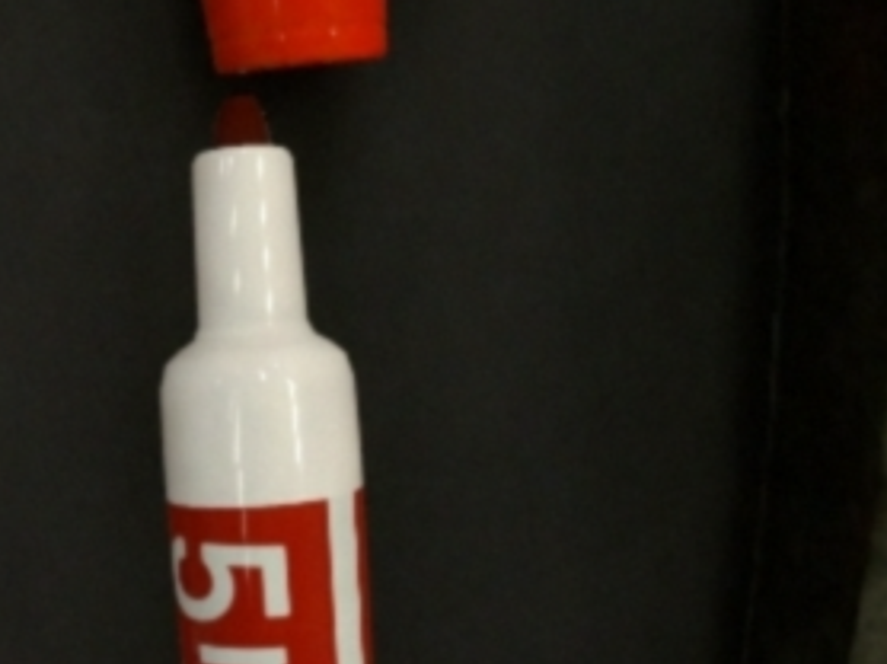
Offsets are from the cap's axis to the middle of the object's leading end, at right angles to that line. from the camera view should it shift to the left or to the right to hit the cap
to the right
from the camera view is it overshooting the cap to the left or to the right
to the left
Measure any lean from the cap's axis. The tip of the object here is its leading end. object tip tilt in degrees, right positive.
3
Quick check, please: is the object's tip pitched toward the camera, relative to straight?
No
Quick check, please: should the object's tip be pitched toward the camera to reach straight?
Yes
